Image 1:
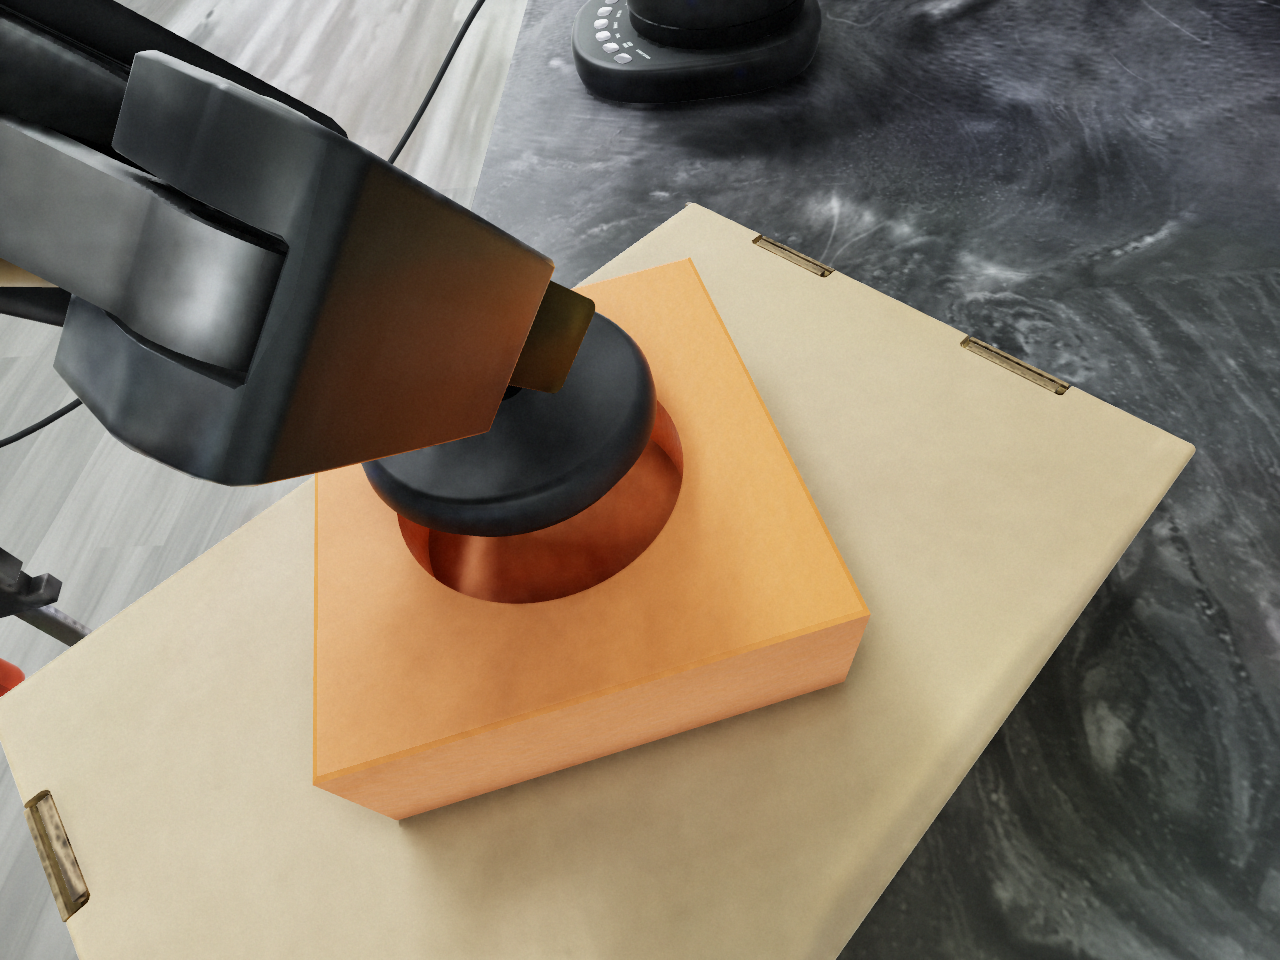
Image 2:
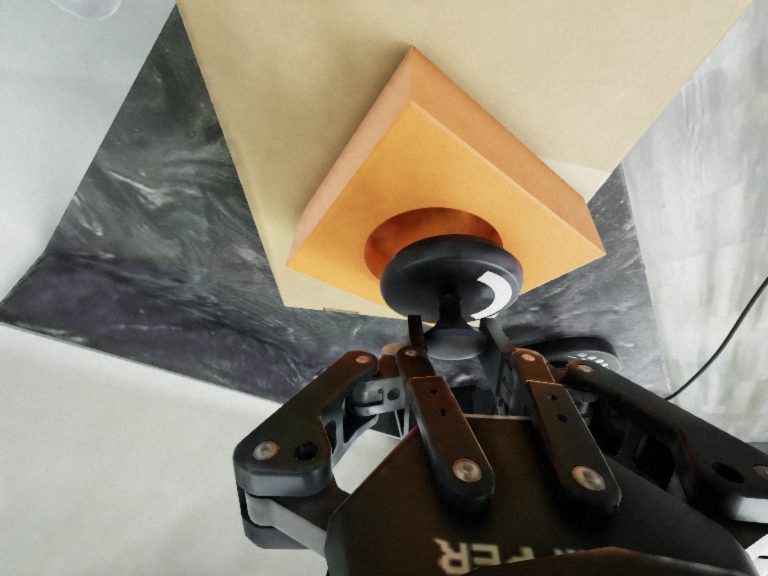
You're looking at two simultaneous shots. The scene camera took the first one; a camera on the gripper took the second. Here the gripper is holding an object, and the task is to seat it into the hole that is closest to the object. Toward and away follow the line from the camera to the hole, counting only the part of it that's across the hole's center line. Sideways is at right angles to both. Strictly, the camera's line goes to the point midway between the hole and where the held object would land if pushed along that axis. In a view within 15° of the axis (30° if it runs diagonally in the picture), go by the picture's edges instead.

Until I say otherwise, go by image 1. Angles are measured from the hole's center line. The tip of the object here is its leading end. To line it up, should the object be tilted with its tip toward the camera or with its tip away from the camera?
Tilt it 3° with its tip away from the camera.
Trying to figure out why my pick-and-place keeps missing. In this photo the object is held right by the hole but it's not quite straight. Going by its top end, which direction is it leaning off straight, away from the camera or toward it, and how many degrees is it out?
Away from the camera, 3°
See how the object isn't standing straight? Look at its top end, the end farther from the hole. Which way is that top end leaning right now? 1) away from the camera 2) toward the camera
1
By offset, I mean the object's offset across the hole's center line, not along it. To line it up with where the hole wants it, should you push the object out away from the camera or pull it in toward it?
Pull in
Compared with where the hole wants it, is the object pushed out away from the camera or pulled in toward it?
Pushed out
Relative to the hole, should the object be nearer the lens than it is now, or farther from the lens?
Nearer
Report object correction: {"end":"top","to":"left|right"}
{"end":"top","to":"left"}
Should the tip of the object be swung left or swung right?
It should be swung right.
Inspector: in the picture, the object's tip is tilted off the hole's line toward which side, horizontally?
Left
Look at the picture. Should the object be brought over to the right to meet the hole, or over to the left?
right
